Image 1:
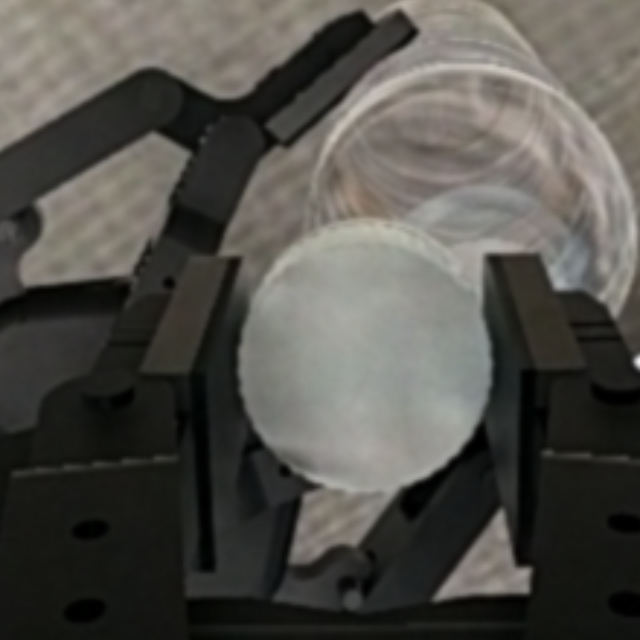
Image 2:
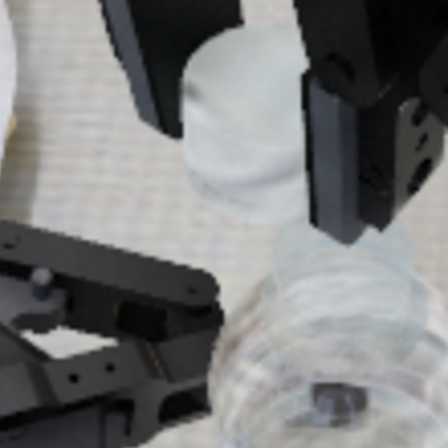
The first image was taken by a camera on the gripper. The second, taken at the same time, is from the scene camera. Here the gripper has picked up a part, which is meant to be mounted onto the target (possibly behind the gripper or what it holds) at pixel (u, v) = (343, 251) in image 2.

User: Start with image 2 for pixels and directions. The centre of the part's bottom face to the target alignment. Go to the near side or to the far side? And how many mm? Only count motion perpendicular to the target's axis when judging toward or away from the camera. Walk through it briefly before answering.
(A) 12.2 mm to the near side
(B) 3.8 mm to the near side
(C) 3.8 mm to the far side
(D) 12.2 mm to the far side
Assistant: Image 2: leading end at (273, 159), target at (343, 251)
Image 1: leading end at (366, 337), target at (487, 325)
Let g be the gap along the axis, d the offset away from image 2's camera, and s the offset to the right in image 2
s ≈ -11.4 mm
In image 2 it looks 15.4 mm out along the axis: 0.61 g + 0.79 d + 0.04 s = 15.4
In image 1 it looks -1.6 mm out along the axis: 0.35 g - 0.83 d - 0.43 s = -1.6
Solving: g = 10.3 mm, d = 12.2 mm
Answer: A
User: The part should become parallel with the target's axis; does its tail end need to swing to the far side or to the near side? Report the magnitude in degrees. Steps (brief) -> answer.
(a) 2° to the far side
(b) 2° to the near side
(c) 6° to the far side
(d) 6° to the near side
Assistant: Leading end at (273, 159)
10 mm back along its center line: (274, 112)
If it were straight, that would be at (269, 116)
The difference has a component of 4.7 px to the far side
At about 4.7 px/mm, that's 4.7 / 4.7 = 1.0 mm
Its tail end leans asin(1.0 / 10) = 6° that way, so its leading end points to the near side
Answer: d
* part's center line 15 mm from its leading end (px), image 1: (363, 366)
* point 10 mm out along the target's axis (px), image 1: (493, 352)
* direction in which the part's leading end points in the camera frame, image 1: [0.01, -0.09, 1.00]
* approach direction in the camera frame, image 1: [0.01, -0.22, 0.98]
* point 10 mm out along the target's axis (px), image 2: (343, 214)
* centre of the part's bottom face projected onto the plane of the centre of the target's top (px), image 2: (276, 198)
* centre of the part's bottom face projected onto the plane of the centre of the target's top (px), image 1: (367, 310)
